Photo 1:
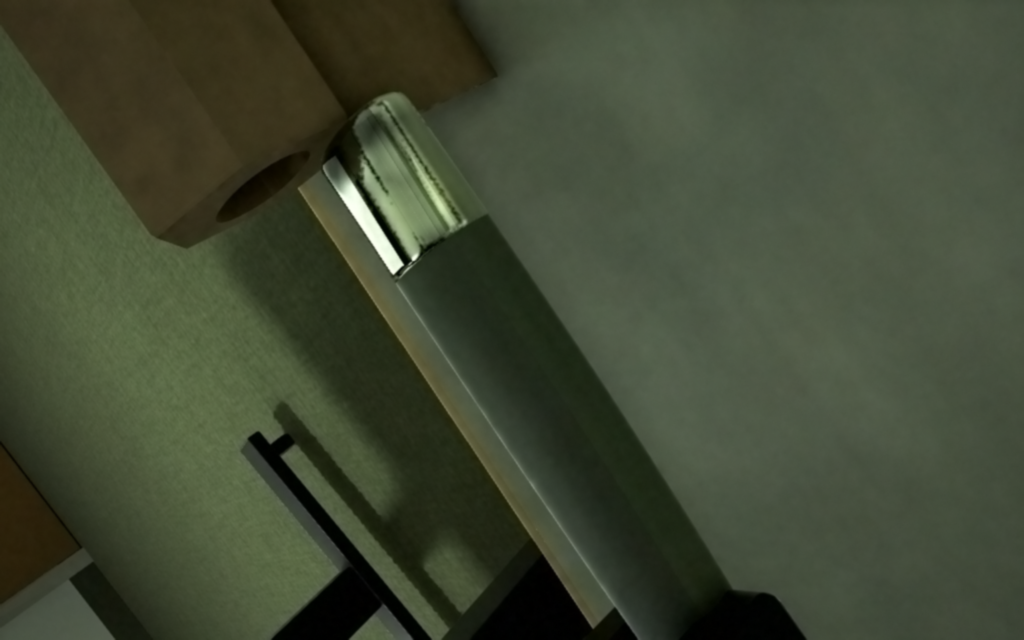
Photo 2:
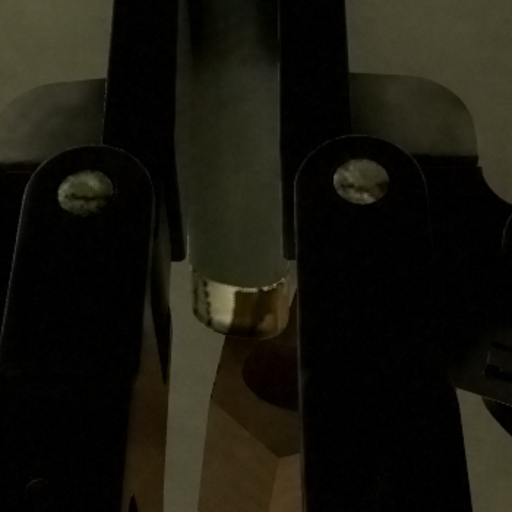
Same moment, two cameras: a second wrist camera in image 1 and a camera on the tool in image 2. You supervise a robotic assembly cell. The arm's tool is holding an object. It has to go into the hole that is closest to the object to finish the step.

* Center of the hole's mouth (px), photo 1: (262, 187)
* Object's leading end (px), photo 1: (357, 127)
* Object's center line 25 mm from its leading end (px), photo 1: (478, 308)
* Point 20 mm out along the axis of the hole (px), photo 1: (359, 327)
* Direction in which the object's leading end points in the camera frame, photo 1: [-0.56, -0.83, -0.01]
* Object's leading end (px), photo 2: (239, 315)
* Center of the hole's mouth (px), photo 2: (295, 378)
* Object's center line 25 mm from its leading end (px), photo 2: (238, 229)
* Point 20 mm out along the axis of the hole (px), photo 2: (309, 308)
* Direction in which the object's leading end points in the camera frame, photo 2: [0.03, 0.67, 0.74]
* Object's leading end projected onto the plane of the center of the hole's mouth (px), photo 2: (239, 318)
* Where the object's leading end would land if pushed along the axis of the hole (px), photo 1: (352, 120)
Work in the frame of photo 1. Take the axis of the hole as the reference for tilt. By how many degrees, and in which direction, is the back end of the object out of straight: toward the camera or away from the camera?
5°, toward the camera
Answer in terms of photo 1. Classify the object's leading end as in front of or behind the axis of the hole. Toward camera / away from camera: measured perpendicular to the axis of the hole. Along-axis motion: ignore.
In front
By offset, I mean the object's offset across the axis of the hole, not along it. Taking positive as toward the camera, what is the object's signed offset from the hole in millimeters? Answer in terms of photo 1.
+4.5 mm
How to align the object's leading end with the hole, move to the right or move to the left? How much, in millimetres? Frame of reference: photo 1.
13.0 mm left
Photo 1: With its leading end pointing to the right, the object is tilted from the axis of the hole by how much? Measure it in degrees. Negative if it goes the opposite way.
0
